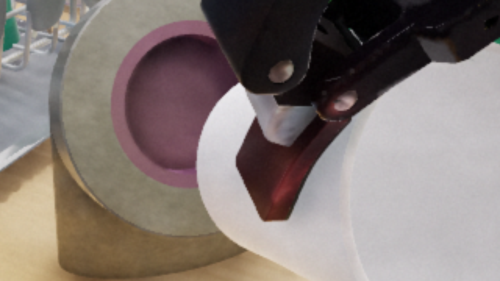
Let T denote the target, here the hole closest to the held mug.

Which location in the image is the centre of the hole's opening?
(192, 104)

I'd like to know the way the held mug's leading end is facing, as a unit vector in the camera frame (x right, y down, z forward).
[-0.31, 0.02, 0.95]

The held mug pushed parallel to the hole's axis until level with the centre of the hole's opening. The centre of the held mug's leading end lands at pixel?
(192, 141)

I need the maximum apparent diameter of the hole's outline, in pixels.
140 px

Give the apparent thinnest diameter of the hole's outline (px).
131 px

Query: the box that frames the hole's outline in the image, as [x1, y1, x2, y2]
[124, 34, 256, 174]

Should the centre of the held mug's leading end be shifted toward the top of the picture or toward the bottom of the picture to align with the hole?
Up

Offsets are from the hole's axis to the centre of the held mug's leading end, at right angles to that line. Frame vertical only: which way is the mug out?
Toward the bottom

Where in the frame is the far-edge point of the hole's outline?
(256, 115)

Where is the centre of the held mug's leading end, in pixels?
(277, 162)

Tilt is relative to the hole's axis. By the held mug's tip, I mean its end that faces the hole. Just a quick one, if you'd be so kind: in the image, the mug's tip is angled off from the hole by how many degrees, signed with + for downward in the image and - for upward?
+2°

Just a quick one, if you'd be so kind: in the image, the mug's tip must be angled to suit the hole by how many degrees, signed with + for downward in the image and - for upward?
-2°

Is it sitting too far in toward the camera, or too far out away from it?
Too far out away from it

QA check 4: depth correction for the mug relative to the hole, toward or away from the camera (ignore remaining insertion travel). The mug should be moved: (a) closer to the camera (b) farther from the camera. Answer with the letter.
a

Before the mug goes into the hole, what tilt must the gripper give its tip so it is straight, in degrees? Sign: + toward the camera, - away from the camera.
-5°

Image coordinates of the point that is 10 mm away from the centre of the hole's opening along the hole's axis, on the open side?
(200, 105)

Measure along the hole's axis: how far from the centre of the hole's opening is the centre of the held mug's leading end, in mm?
83.0 mm
